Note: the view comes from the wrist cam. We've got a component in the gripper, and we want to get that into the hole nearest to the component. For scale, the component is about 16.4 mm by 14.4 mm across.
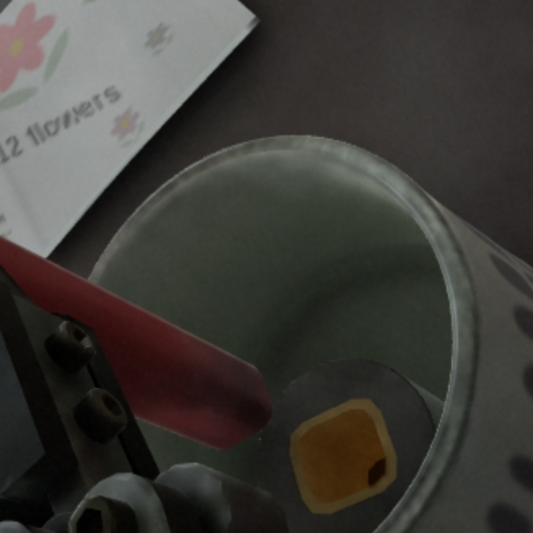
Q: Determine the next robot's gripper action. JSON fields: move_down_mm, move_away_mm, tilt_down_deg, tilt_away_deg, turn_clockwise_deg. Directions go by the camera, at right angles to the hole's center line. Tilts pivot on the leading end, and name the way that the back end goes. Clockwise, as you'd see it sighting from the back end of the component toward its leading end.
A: {"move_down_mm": -0.2, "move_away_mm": -12.6, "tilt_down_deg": 0, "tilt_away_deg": -2, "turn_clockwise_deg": 5}

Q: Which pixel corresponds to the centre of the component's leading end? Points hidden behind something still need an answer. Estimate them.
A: x=235, y=407

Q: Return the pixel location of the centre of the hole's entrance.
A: x=341, y=455

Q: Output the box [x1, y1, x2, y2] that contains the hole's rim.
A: [298, 409, 386, 502]

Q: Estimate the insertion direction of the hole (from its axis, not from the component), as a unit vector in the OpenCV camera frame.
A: [0.60, 0.41, 0.69]

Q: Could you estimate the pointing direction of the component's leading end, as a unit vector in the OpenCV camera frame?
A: [0.62, 0.41, 0.67]

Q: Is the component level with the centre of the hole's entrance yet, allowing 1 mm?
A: no

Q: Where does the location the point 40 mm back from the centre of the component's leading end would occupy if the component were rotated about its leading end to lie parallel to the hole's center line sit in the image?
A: x=113, y=350

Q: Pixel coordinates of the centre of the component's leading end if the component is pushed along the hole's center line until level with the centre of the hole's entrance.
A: x=295, y=435

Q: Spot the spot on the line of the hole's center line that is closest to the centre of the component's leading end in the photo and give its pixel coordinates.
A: x=282, y=428
